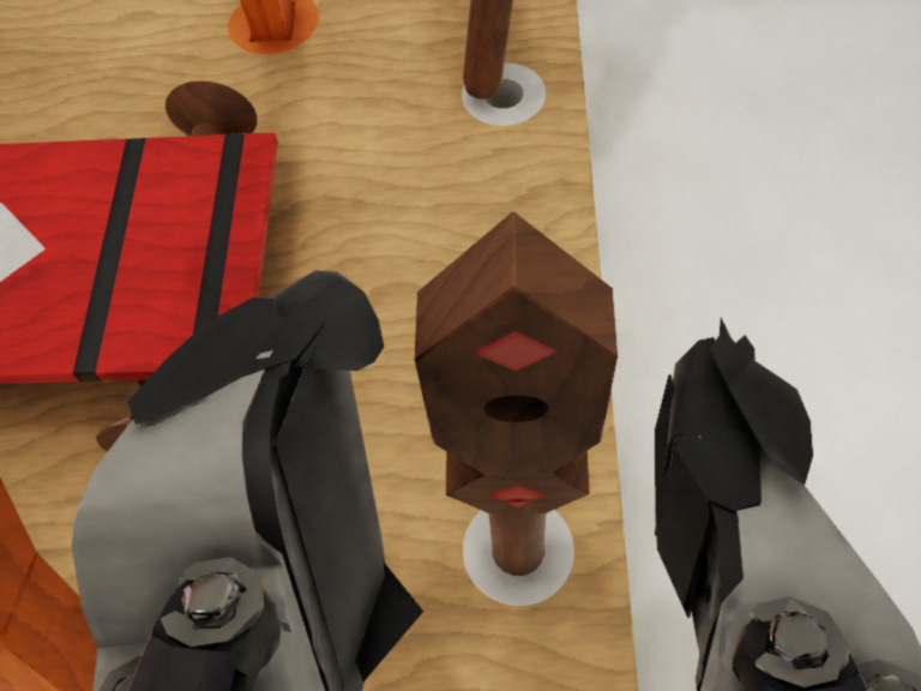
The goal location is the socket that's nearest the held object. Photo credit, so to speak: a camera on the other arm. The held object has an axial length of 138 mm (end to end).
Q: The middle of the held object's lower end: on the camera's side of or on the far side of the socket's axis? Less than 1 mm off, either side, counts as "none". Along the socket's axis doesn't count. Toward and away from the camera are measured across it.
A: camera's side
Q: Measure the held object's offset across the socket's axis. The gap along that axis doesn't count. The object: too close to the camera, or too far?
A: Too close
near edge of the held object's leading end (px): (481, 100)
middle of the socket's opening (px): (503, 93)
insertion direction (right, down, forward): [0.06, 0.48, 0.88]
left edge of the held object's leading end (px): (464, 88)
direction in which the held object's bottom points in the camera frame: [-0.08, 0.58, 0.81]
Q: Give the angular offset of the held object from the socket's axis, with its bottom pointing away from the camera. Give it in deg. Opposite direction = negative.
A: -7
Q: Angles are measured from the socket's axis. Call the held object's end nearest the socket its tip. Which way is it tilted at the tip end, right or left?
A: left
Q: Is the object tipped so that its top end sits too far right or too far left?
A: right
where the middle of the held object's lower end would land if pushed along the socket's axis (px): (481, 98)
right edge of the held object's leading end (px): (497, 90)
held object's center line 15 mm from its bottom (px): (486, 44)
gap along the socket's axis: 3.5 mm
